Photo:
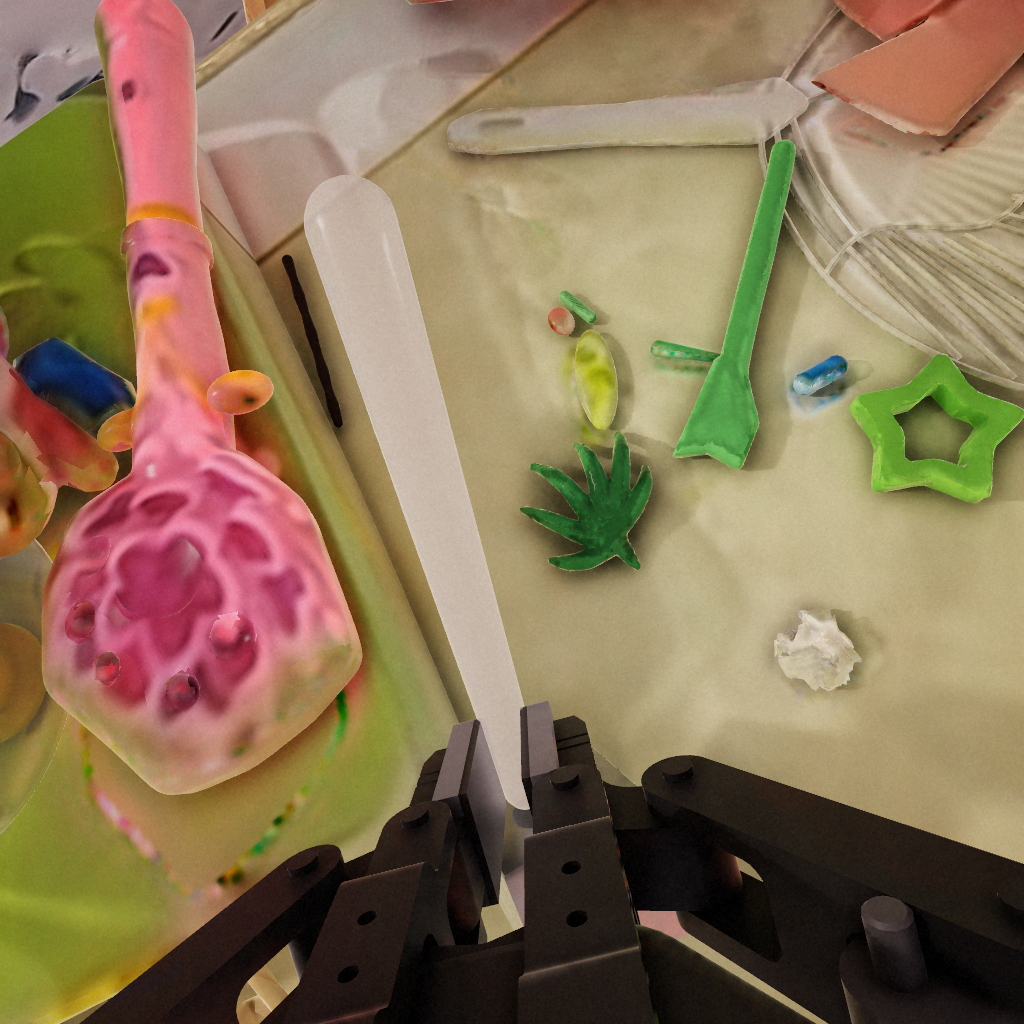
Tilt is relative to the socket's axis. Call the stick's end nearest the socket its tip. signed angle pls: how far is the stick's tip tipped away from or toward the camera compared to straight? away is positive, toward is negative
-2°
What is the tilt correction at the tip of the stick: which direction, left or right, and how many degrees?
Right, 4°
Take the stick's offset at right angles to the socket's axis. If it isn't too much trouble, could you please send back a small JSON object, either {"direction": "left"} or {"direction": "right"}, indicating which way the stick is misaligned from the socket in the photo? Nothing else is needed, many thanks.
{"direction": "left"}
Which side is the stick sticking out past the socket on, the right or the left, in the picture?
left
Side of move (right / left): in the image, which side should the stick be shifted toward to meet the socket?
Right
